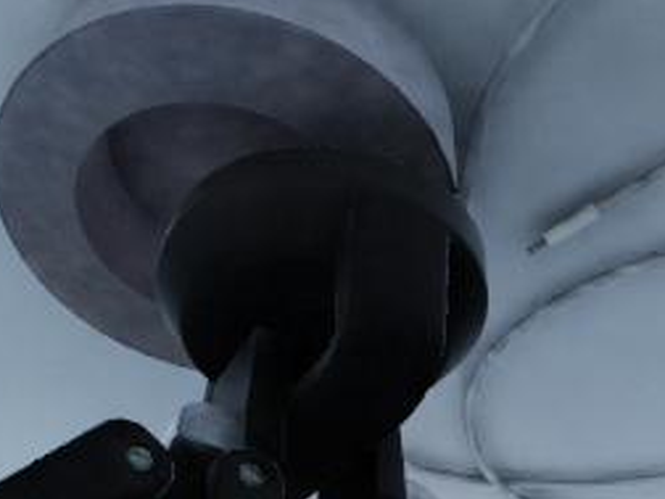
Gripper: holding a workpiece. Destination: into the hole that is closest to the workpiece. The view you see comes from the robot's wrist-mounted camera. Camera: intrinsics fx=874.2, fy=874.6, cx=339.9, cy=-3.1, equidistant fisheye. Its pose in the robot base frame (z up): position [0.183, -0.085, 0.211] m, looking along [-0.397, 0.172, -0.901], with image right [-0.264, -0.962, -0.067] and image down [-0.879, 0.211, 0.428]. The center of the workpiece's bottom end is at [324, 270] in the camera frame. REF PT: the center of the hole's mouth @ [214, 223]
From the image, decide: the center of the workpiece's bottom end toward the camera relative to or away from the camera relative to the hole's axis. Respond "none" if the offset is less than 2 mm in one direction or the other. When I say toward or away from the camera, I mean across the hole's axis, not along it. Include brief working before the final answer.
Leading end at [324, 270], hole at [214, 223]
Gap along the axis ≈ 21.2 mm
Pushed straight in, it lands at [331, 215]
Its miss has a component of 31.5 px toward the camera
Scale that way ≈ 2.86 px/mm
Offset = 31.5 / 2.86 = 11.0 mm
Answer: Toward
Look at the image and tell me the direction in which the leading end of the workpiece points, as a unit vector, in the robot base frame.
[0.01, -0.01, -1.00]
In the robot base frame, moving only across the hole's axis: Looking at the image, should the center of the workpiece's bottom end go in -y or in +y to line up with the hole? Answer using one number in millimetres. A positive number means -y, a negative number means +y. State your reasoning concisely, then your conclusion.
Move right ≈ -29.4 mm, along [-0.45, -0.89, 0.00]
Move away from the camera ≈ 11.0 mm, along [-0.89, 0.45, 0.00]
y: -29.4 × -0.89 + 11.0 × 0.45 = 31.1 mm
Answer: -31.1
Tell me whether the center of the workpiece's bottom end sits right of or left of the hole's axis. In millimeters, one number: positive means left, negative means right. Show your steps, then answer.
Leading end at [324, 270], hole at [214, 223]
Gap along the axis ≈ 21.2 mm
Pushed straight in, it lands at [331, 215]
Its miss has a component of 112.6 px right
Scale that way ≈ 3.83 px/mm
Offset = 112.6 / 3.83 = 29.4 mm
Answer: -29.4
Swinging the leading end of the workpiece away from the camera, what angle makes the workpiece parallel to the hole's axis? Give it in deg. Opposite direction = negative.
1
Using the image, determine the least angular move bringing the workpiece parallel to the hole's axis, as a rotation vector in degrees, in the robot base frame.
[1, 1, 0]
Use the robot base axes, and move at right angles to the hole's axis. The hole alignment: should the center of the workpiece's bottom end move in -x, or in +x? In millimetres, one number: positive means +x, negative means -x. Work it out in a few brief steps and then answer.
Move right ≈ -29.4 mm, along [-0.45, -0.89, 0.00]
Move away from the camera ≈ 11.0 mm, along [-0.89, 0.45, 0.00]
x: -29.4 × -0.45 + 11.0 × -0.89 = 3.4 mm
Answer: 3.4
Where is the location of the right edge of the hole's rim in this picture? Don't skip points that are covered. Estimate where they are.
[358, 252]
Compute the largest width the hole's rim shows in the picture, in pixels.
291
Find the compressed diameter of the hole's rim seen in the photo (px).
213
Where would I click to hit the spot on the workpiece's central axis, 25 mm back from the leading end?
[314, 348]
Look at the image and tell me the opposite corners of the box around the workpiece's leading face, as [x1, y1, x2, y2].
[167, 145, 485, 370]
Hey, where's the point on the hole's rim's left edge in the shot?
[74, 190]
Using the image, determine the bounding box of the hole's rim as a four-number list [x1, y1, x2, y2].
[75, 102, 360, 322]
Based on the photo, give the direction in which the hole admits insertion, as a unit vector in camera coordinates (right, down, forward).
[0.07, -0.43, 0.90]
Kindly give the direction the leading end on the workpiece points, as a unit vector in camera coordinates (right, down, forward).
[0.08, -0.44, 0.89]
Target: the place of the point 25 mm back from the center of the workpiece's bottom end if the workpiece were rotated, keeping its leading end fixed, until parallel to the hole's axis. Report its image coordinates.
[315, 347]
